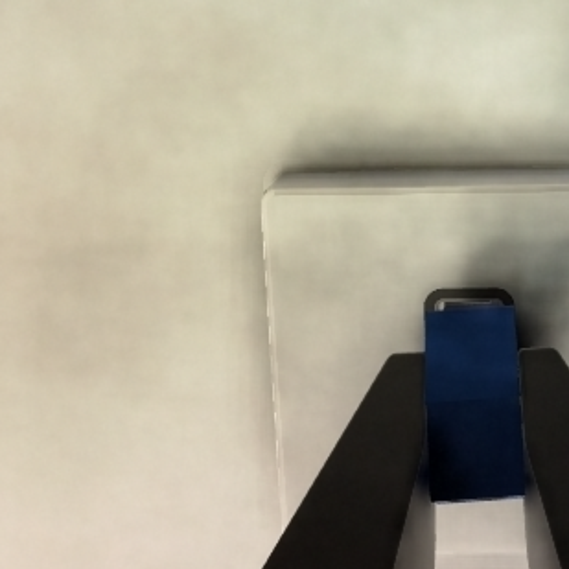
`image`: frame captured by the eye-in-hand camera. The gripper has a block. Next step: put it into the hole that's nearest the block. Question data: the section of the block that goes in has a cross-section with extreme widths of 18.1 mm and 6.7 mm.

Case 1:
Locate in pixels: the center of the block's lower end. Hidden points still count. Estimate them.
[476, 378]
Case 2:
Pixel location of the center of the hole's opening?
[470, 376]
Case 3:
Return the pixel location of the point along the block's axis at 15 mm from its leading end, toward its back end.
[475, 416]
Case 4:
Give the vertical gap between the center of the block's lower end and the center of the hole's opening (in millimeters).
4
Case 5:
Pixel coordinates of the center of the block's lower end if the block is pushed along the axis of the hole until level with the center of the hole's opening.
[477, 363]
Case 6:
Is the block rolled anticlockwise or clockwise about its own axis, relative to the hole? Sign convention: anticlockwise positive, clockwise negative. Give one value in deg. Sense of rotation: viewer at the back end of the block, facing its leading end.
3
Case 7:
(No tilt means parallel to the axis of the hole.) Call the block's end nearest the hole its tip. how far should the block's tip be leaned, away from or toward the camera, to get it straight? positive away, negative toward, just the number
-11°
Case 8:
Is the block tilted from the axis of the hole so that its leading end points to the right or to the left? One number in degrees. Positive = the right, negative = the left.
0
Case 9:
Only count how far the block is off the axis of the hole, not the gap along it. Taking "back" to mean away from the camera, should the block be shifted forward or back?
back
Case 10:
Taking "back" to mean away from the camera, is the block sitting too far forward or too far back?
too far forward
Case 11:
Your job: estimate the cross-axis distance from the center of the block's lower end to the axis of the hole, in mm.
2
